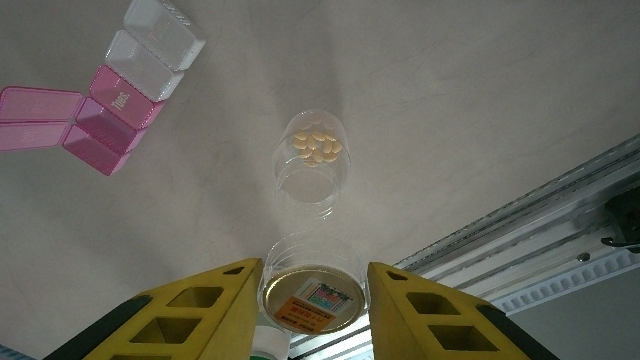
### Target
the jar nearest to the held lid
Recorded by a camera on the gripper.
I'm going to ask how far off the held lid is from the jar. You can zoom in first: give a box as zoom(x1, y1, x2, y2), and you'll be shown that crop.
zoom(200, 120, 410, 330)
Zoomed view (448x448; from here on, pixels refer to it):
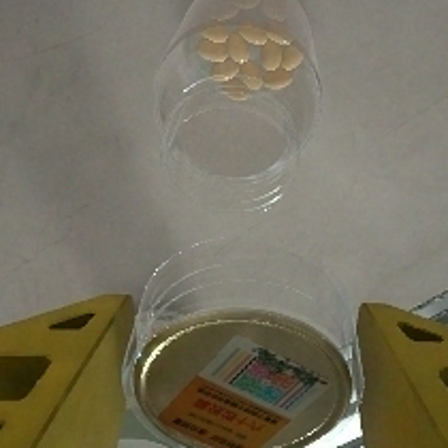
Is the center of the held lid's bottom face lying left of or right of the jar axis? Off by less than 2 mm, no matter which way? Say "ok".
Right
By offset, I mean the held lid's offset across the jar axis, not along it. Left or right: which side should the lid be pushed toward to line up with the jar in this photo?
left
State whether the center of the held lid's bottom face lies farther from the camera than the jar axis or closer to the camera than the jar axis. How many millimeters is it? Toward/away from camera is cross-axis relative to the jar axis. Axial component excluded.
Farther, 9.1 mm
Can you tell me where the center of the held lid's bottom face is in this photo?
(246, 319)
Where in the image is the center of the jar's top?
(228, 163)
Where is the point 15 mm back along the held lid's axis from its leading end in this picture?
(241, 393)
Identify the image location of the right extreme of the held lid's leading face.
(350, 329)
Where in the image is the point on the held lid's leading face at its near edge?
(256, 235)
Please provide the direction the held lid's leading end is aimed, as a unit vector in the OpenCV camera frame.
[0.03, -0.45, 0.89]
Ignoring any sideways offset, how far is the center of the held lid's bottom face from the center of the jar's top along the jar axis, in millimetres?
38.2 mm
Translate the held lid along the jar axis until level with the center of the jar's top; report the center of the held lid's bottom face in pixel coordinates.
(253, 197)
